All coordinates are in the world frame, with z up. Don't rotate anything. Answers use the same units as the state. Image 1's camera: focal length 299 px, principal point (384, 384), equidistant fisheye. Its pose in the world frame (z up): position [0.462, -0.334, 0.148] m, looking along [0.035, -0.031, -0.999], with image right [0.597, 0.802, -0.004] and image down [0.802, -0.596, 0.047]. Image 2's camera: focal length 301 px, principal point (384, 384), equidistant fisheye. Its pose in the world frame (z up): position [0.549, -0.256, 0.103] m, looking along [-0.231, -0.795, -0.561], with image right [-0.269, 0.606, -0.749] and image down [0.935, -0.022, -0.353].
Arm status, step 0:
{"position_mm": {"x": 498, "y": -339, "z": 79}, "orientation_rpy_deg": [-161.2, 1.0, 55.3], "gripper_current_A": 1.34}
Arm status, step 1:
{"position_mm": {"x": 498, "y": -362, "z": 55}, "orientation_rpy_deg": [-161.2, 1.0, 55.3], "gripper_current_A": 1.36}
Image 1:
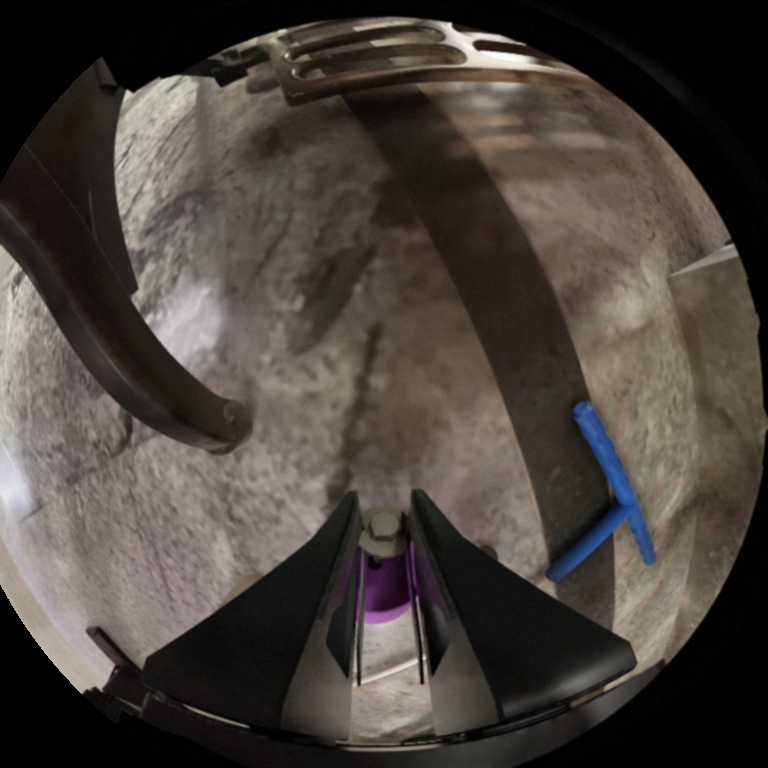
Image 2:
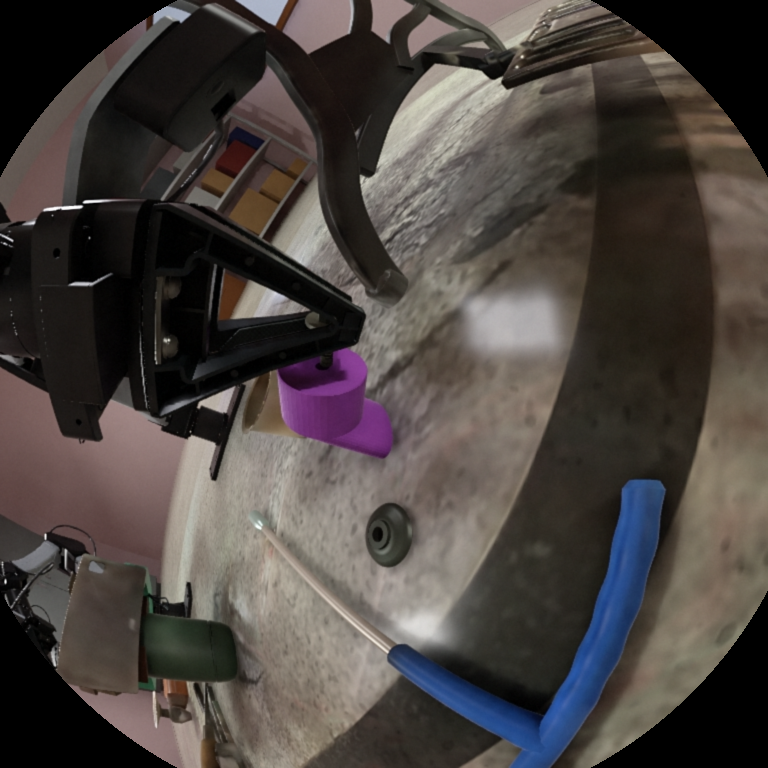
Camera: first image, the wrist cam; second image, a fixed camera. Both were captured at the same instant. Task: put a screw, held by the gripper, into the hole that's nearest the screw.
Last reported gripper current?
1.36 A

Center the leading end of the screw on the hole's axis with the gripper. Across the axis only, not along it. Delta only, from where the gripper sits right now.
{"x": 0, "y": -2, "z": 1}
